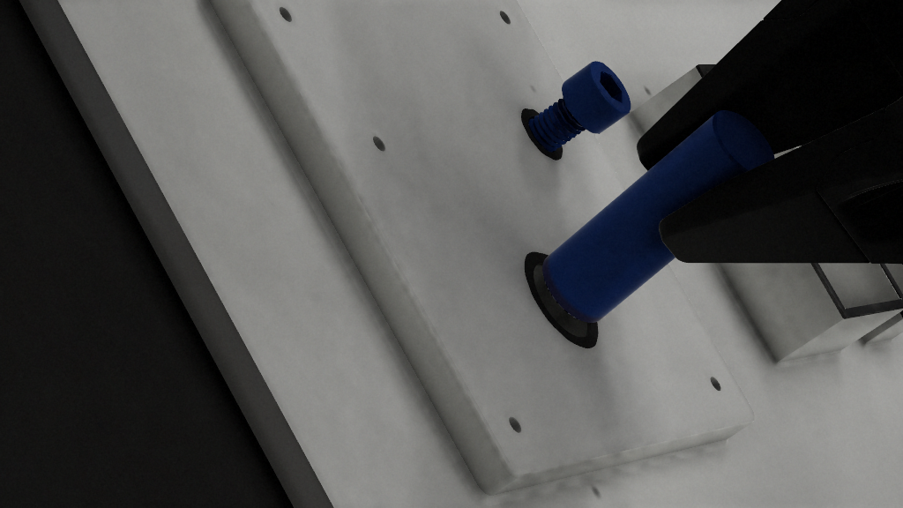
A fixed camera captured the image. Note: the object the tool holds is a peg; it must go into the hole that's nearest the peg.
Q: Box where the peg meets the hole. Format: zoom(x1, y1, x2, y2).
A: zoom(430, 80, 820, 470)
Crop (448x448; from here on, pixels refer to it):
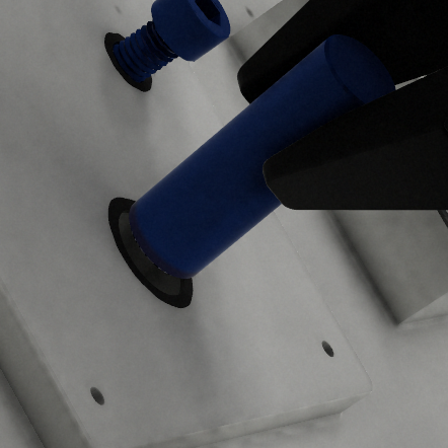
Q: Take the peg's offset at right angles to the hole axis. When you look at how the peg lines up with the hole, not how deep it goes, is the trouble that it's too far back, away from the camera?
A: No
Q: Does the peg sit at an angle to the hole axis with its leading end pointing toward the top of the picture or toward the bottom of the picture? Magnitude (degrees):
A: 5° down
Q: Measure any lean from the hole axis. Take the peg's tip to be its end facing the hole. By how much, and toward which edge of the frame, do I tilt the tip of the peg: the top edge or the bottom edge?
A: 5° toward the top edge
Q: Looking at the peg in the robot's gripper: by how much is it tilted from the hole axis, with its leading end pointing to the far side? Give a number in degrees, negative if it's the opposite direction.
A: +7
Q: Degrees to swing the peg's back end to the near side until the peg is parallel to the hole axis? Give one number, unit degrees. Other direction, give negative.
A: -7
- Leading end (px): (162, 240)
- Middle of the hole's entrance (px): (151, 252)
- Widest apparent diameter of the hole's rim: 99 px
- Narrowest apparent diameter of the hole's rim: 41 px
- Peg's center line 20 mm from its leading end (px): (240, 174)
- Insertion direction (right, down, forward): [-0.74, 0.52, 0.43]
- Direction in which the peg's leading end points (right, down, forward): [-0.63, 0.56, 0.53]
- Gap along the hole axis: 4 mm
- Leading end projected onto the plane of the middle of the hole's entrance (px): (145, 252)
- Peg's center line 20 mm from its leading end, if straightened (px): (252, 179)
